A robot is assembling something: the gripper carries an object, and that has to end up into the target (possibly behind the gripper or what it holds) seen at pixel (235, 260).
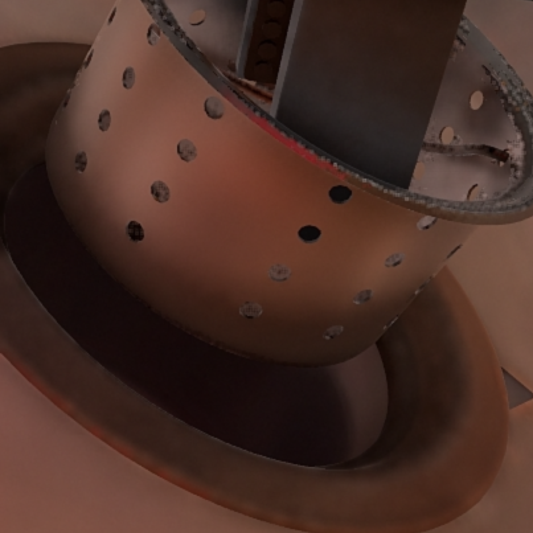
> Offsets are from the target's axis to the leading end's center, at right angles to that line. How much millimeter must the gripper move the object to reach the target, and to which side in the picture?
5 mm to the right
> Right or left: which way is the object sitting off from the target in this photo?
left
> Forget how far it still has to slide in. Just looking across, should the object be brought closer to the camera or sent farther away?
farther away
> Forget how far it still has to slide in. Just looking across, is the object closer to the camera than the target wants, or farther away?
closer
